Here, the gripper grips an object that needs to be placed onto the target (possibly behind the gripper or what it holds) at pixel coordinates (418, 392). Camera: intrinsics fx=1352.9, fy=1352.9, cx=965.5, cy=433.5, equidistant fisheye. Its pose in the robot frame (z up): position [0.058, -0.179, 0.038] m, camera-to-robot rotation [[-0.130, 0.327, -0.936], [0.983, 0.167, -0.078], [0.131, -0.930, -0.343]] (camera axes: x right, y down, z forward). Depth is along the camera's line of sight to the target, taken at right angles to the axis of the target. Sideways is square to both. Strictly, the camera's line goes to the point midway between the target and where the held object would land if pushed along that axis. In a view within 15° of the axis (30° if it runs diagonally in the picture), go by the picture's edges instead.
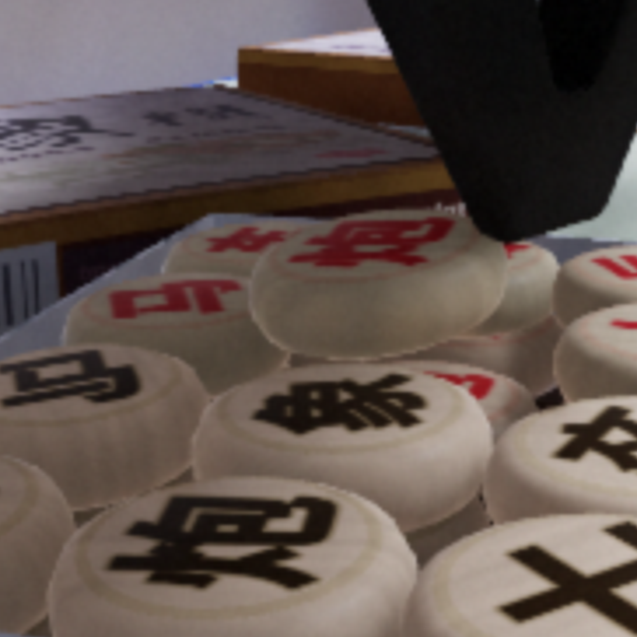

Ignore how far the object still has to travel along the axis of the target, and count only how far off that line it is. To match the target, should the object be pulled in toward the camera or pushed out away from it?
Pushed out
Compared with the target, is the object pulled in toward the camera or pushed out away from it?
Pulled in
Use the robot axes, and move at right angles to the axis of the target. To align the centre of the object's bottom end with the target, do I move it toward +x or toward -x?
-x
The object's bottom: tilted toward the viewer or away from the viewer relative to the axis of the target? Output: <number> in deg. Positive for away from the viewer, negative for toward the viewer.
5
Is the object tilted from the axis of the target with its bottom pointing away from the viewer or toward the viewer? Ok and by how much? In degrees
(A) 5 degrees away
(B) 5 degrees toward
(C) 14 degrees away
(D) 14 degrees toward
A
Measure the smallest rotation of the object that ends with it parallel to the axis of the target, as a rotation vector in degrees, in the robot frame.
[-4, -7, 0]
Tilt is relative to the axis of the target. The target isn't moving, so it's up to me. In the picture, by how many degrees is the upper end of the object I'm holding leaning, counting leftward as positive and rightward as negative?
7°
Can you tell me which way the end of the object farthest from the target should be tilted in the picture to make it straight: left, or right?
Right
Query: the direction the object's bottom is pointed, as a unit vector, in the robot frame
[-0.13, 0.06, -0.99]
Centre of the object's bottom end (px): [382, 317]
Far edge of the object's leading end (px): [383, 275]
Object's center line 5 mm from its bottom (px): [377, 271]
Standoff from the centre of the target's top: 0.88 cm
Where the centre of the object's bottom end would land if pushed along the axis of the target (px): [383, 399]
